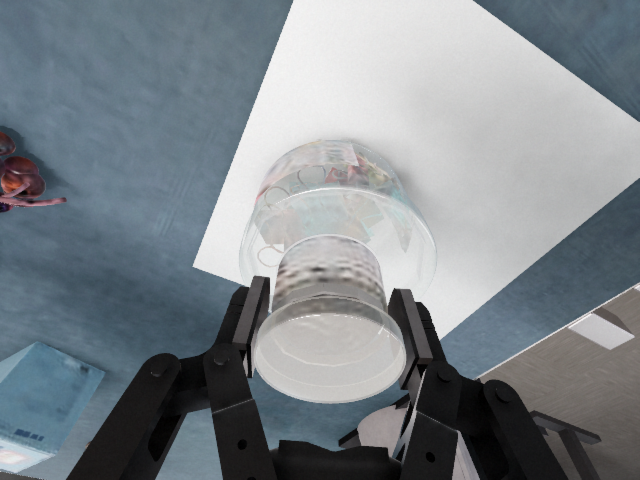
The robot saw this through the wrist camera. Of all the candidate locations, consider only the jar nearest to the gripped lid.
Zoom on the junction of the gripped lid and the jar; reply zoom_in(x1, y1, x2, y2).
zoom_in(200, 220, 450, 470)
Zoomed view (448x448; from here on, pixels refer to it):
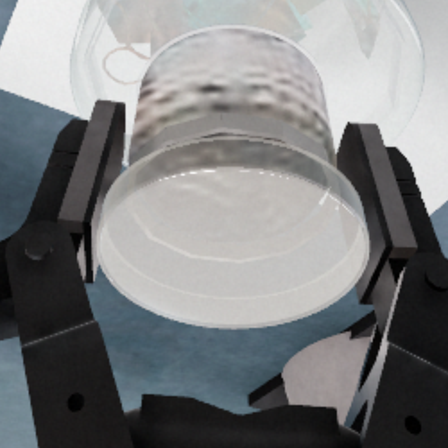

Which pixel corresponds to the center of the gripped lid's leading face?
(231,228)

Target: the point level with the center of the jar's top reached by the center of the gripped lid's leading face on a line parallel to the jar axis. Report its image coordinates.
(231,191)

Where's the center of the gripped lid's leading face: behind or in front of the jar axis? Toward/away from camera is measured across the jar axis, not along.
in front

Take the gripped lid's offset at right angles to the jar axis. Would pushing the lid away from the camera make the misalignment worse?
No

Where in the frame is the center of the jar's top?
(231,202)

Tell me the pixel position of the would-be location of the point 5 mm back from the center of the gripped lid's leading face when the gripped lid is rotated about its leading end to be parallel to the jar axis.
(232,248)

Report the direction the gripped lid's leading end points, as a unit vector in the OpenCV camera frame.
[0.02, -0.59, 0.81]

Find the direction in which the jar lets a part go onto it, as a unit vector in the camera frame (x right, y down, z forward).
[0.02, -0.61, 0.79]

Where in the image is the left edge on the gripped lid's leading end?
(102,227)

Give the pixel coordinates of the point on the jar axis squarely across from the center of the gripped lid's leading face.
(232,239)

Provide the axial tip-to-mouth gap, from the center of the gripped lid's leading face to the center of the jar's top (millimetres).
10.2 mm

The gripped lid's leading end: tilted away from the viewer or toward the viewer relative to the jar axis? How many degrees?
away, 1 deg

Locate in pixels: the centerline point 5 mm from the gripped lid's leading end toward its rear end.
(232,247)
